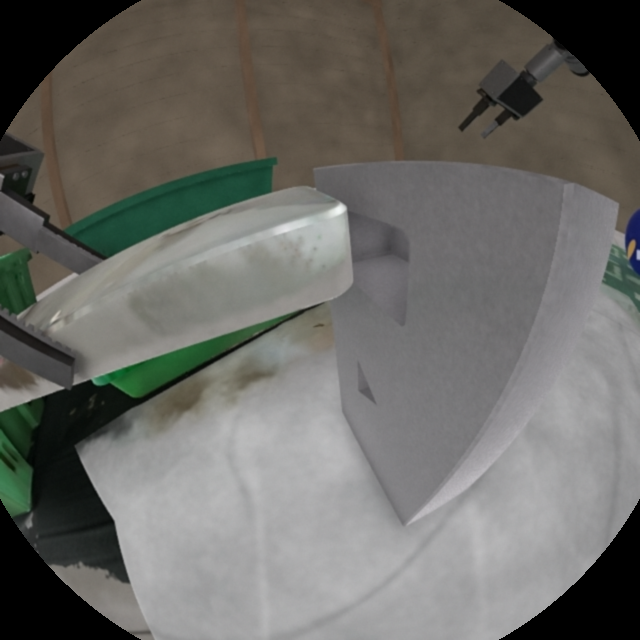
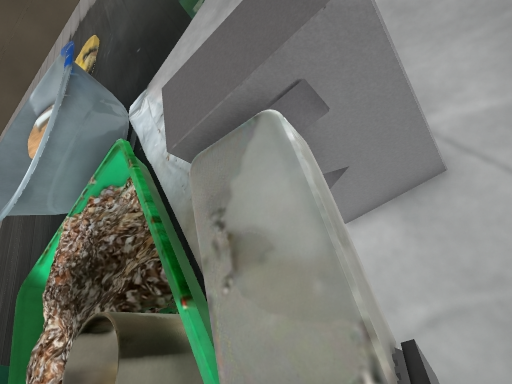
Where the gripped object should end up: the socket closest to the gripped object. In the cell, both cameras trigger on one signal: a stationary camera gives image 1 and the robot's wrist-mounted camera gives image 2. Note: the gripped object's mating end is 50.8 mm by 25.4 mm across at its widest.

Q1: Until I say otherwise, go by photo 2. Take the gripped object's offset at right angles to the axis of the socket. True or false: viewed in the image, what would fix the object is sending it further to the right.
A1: True

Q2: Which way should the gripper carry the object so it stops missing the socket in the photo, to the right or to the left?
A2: It should carry it to the right.

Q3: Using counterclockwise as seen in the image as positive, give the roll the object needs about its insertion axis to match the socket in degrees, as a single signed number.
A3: 6

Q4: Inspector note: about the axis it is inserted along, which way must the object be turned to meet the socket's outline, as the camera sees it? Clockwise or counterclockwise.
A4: counterclockwise

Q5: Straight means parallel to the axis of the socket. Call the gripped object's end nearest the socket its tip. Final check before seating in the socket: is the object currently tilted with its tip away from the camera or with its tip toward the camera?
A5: It is tilted with its tip 3° toward the camera.

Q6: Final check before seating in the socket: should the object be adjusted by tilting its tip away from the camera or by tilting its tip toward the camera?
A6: It should be adjusted by tilting its tip 3° away from the camera.

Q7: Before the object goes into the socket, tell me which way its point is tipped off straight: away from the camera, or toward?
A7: Toward
